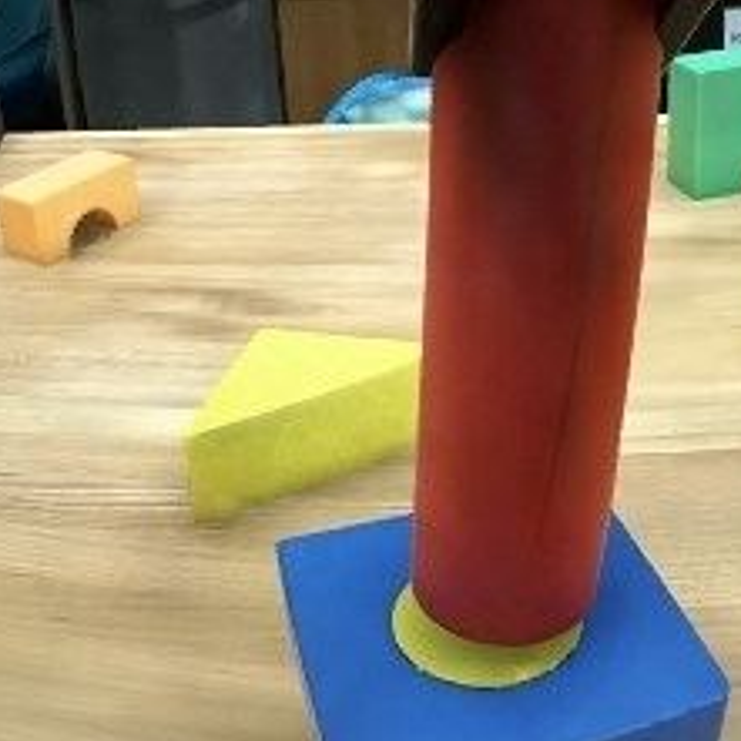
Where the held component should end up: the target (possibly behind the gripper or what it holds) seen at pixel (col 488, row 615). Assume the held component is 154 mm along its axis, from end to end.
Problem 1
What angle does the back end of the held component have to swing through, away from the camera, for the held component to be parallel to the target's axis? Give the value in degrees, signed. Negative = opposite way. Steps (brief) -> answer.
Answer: If it were straight, the held component would be seen about 45° from end-on
It's seen about 48° from end-on
Its back end leans 48 - 45 = 3° further from the camera, so its bottom points nearer to the camera
So: -3
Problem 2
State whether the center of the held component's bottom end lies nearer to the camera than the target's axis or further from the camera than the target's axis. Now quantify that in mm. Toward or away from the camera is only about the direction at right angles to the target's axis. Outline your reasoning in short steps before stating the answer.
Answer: Bottom at (503, 584), target at (488, 615)
Gap along the axis ≈ 5.5 mm
Pushed straight on, it lands at (503, 603)
Its miss has a component of 11.9 px further from the camera
Scale that way ≈ 3.44 px/mm
Offset = 11.9 / 3.44 = 3.5 mm
So: Further, 3.5 mm
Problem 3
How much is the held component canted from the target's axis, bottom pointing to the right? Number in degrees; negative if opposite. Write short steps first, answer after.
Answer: Bottom at (503, 584)
50 mm back along its center line: (526, 375)
If it were straight, that would be at (502, 381)
The difference has a component of 24.1 px to the right
At about 5.7 px/mm, that's 24.1 / 5.7 = 4.2 mm
Its back end leans asin(4.2 / 50) = 5° that way, so its bottom points to the left
So: -5
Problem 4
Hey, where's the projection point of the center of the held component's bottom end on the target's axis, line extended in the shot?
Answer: (487, 596)
